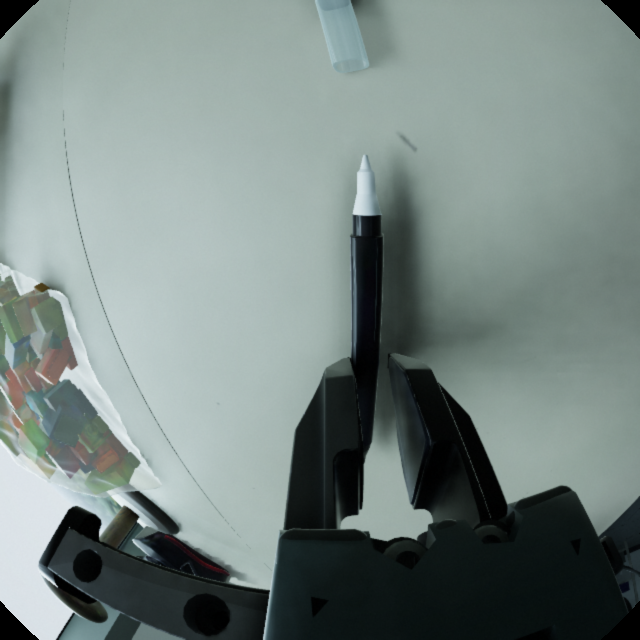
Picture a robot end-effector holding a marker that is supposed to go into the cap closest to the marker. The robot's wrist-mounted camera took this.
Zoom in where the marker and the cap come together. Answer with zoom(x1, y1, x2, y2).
zoom(230, 0, 520, 290)
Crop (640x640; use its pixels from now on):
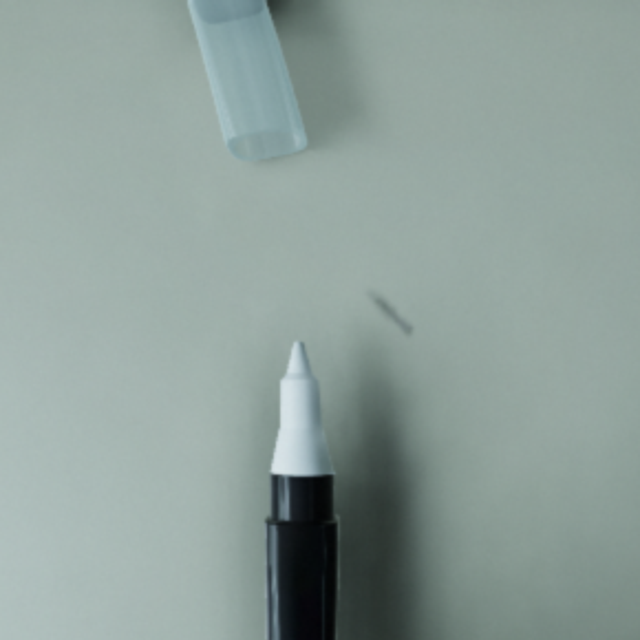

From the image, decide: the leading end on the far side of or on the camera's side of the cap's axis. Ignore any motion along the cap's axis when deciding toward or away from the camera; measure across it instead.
Camera's side

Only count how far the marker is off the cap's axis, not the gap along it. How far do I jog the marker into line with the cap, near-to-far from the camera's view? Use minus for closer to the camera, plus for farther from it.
+4 mm

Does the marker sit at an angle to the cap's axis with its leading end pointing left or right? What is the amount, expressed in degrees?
8° right

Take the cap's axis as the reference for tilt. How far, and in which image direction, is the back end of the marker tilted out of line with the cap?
8° to the left

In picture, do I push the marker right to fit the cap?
Yes

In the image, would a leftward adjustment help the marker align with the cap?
No
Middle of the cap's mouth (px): x=267, y=144
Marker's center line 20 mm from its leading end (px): x=302, y=492
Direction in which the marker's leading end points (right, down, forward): [-0.05, -0.90, -0.44]
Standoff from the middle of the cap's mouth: 29 mm
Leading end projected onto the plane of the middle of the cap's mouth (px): x=253, y=137
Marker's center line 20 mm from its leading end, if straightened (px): x=324, y=490
